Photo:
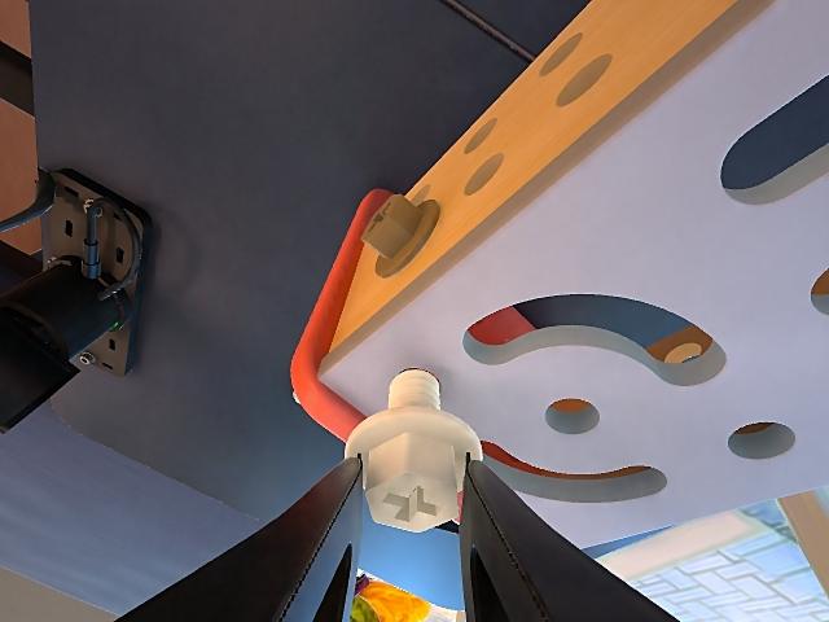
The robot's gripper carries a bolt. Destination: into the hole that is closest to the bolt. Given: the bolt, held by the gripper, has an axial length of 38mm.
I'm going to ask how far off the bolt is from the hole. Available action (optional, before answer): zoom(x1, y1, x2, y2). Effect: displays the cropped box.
zoom(320, 330, 560, 570)
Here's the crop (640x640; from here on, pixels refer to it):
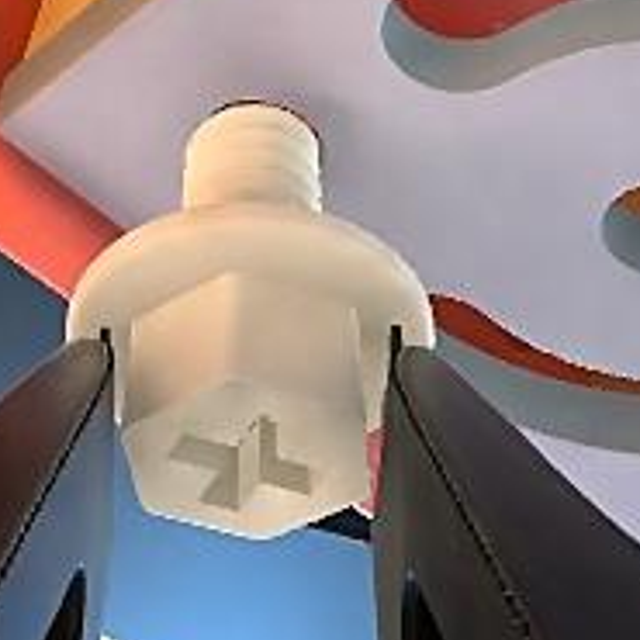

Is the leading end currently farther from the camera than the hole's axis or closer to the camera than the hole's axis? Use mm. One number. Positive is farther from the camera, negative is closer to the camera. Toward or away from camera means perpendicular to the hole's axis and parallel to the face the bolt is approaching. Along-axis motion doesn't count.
-7

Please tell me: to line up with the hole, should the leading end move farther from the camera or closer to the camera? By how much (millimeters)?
Farther, 7 mm

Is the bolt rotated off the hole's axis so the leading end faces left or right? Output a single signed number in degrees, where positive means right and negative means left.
-10

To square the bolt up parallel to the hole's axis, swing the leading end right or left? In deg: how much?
Right, 10°

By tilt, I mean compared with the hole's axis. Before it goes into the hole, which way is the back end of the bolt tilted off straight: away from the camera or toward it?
The back end is tilted 5° toward the camera.

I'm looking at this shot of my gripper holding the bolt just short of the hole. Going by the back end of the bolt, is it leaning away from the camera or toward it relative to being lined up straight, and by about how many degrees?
Toward the camera, 5°

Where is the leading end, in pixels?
[256, 141]

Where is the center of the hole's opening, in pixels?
[261, 150]

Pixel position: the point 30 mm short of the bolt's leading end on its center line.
[254, 376]

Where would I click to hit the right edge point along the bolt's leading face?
[313, 150]

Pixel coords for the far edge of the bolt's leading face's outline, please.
[245, 183]

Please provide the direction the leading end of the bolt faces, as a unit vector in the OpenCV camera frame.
[0.01, -0.54, 0.84]

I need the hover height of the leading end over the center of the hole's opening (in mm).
6 mm

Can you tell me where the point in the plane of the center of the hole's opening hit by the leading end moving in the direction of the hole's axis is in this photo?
[265, 106]
